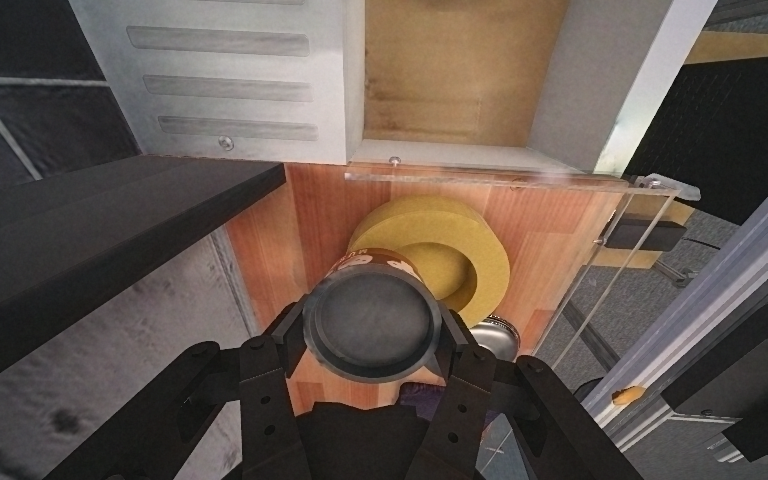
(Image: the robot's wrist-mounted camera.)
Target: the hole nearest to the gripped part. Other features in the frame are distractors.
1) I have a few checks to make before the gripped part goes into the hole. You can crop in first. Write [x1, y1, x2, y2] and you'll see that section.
[150, 140, 490, 480]
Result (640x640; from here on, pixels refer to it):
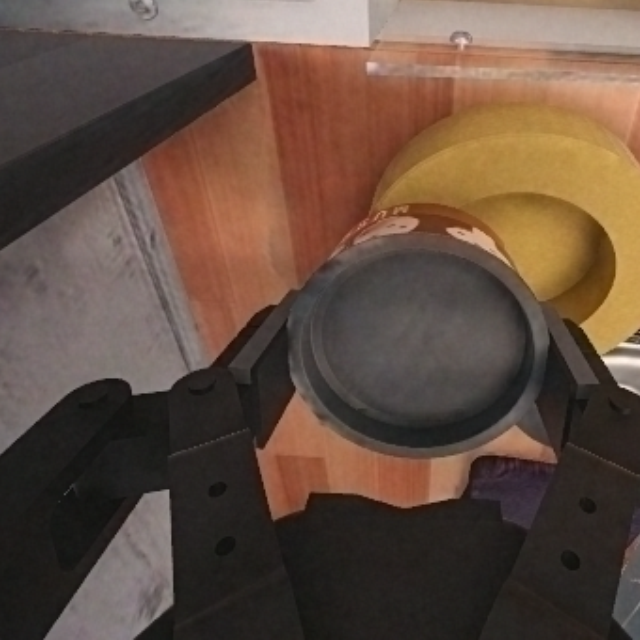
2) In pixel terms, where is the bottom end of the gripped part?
(422, 293)
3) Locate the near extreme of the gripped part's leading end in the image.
(416, 202)
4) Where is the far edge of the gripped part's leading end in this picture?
(427, 374)
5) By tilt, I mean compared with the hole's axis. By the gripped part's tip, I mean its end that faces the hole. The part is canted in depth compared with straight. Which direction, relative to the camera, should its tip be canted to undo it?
Toward the camera
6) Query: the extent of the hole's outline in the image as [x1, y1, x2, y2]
[415, 193, 616, 344]
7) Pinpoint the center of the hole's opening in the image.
(514, 276)
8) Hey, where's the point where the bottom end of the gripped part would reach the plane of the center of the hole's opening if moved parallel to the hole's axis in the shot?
(424, 274)
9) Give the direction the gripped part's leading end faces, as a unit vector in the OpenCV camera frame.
[0.02, -0.30, 0.95]
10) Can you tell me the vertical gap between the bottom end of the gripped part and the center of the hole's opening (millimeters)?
9.1 mm
